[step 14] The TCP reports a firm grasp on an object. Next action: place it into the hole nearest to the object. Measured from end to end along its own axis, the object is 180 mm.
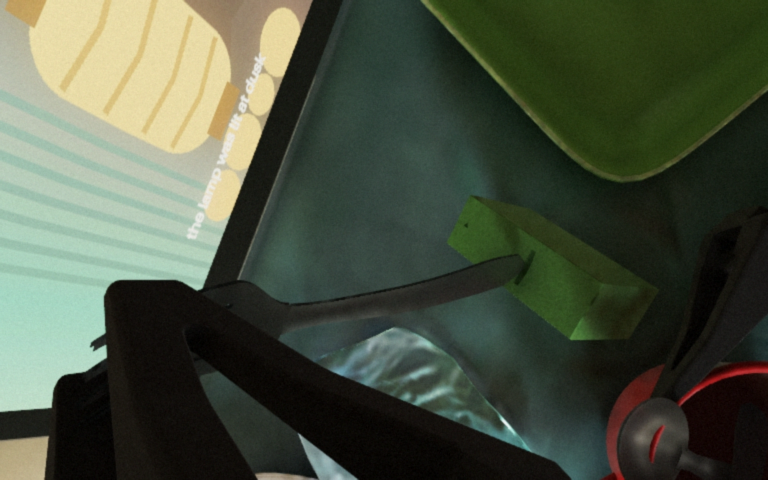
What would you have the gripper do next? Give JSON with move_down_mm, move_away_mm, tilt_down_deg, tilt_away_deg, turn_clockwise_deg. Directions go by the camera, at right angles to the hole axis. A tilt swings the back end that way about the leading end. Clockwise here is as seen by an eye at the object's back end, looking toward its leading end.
{"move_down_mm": -0.2, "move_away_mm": 0.3, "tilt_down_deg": -8, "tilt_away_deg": 10, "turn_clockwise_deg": 0}

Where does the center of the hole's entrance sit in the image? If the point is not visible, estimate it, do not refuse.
[525, 268]

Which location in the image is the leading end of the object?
[521, 268]

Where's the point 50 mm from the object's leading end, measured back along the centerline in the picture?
[457, 281]

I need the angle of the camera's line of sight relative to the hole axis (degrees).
34 degrees

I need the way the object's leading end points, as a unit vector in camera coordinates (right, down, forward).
[0.61, -0.05, 0.79]

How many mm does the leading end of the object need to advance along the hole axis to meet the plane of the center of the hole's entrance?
3.3 mm

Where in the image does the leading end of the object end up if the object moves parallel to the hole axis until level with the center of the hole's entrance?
[525, 268]

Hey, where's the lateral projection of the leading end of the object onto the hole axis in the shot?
[520, 267]
